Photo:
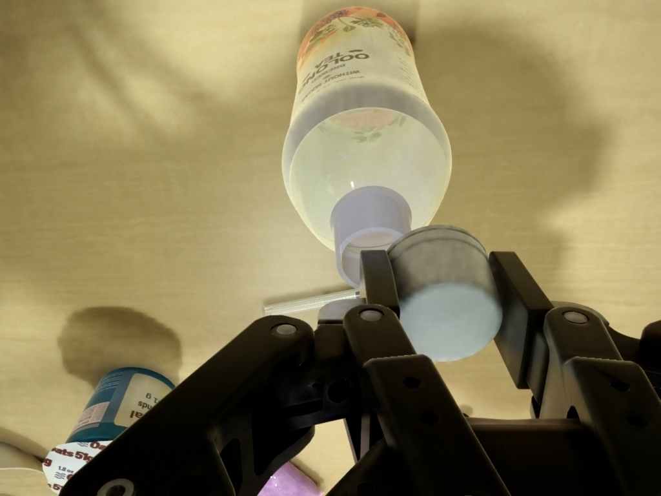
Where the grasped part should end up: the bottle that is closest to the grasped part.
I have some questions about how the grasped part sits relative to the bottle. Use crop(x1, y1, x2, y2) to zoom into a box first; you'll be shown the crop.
crop(260, 110, 580, 430)
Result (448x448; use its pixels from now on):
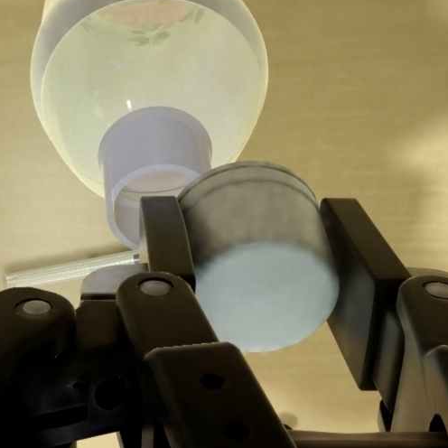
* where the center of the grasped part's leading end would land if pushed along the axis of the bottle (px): (237, 202)
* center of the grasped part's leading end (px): (242, 220)
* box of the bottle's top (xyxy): [106, 164, 219, 255]
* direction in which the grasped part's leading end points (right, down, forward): [0.01, -0.58, 0.82]
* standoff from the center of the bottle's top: 6.5 mm
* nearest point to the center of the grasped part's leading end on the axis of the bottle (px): (164, 229)
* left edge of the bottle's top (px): (106, 221)
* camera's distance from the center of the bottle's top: 17.8 cm
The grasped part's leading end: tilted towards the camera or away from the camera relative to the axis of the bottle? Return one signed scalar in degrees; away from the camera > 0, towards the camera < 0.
-1
